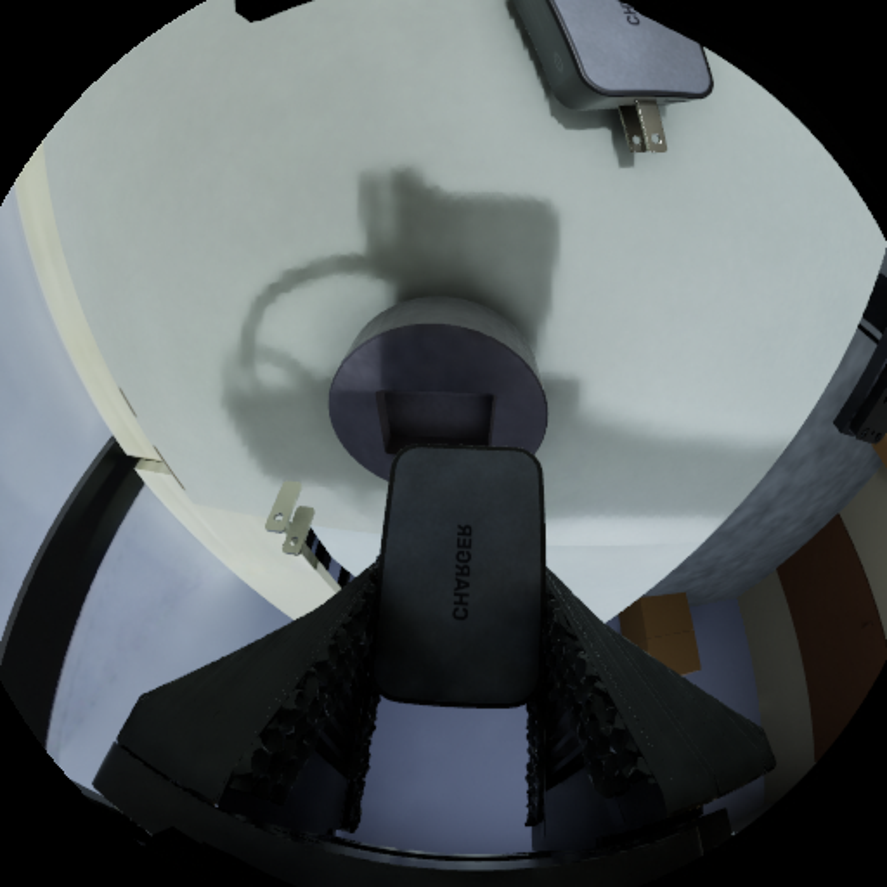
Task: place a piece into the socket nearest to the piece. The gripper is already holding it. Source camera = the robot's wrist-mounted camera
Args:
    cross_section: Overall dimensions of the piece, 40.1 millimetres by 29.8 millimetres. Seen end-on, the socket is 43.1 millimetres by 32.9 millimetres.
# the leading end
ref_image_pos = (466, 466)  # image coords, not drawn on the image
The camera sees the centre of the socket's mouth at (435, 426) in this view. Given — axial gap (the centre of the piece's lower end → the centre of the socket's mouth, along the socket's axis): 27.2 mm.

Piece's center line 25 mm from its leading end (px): (463, 548)
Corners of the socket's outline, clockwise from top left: (374, 390), (497, 394), (489, 459), (385, 454)
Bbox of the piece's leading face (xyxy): [405, 441, 530, 486]
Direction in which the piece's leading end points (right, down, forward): [0.06, -0.88, 0.47]
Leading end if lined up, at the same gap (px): (428, 483)
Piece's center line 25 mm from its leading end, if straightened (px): (464, 538)
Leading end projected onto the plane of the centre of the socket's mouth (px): (468, 409)
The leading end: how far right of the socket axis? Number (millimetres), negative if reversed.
11
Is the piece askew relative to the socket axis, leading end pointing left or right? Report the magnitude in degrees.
1° left
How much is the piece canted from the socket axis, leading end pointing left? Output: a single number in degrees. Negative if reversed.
1
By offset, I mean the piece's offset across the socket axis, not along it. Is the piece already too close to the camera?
Yes
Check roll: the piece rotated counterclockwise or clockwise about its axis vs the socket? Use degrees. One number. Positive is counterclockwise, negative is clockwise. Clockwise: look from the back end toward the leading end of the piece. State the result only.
1
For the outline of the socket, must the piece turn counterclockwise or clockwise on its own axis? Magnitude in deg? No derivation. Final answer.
1° clockwise
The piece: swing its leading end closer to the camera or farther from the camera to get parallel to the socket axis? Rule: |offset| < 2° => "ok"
Farther
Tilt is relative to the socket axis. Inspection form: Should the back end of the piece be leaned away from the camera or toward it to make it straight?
The back end should be leaned 17° toward the camera.
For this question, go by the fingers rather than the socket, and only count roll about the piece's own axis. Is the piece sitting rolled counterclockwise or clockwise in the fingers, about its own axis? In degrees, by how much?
0°
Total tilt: 17°
